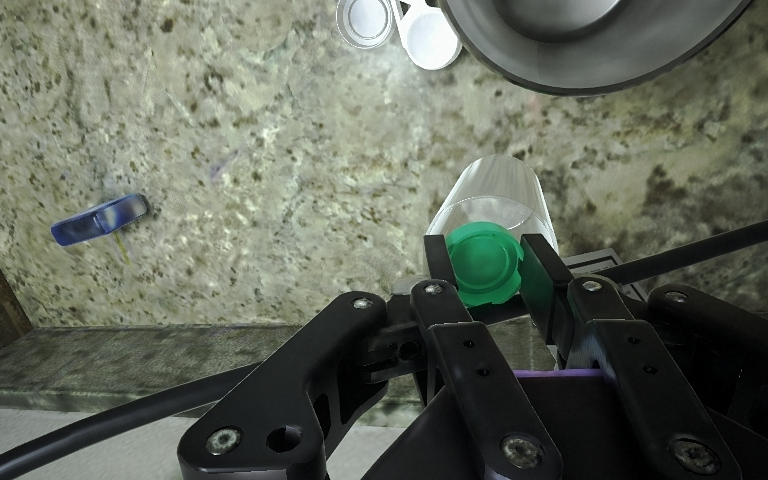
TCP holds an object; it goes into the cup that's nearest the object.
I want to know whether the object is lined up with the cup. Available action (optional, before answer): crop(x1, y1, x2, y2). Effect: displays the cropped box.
crop(330, 120, 630, 420)
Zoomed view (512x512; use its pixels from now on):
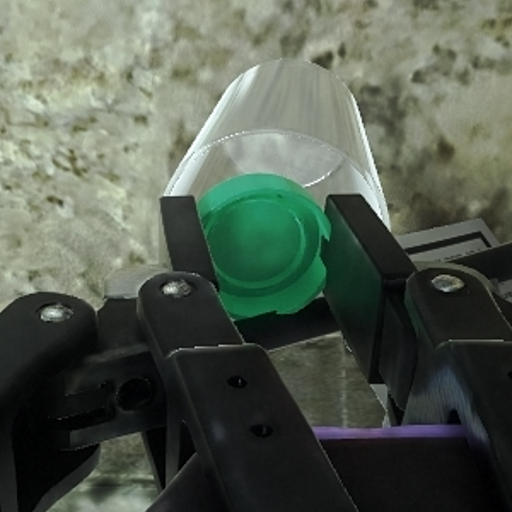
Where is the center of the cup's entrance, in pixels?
(269, 235)
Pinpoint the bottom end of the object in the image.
(253, 238)
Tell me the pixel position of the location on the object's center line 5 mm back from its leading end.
(257, 248)
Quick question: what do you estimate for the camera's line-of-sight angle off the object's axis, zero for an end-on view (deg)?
27
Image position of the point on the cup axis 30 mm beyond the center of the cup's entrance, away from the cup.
(259, 303)
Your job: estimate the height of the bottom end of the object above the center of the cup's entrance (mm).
16.3
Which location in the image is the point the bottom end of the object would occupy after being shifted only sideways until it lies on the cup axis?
(264, 270)
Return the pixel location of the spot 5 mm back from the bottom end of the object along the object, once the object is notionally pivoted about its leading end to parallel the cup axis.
(251, 249)
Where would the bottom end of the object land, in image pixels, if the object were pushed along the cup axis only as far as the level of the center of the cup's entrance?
(259, 205)
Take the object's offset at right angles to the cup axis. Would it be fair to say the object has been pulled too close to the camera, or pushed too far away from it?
pulled
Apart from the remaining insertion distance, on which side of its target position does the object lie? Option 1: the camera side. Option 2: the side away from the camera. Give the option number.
1
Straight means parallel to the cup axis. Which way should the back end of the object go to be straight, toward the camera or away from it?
Away from the camera, by 4°.
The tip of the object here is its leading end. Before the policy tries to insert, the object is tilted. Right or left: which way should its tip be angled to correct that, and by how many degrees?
Right, 14 degrees
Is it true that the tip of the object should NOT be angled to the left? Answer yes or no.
yes
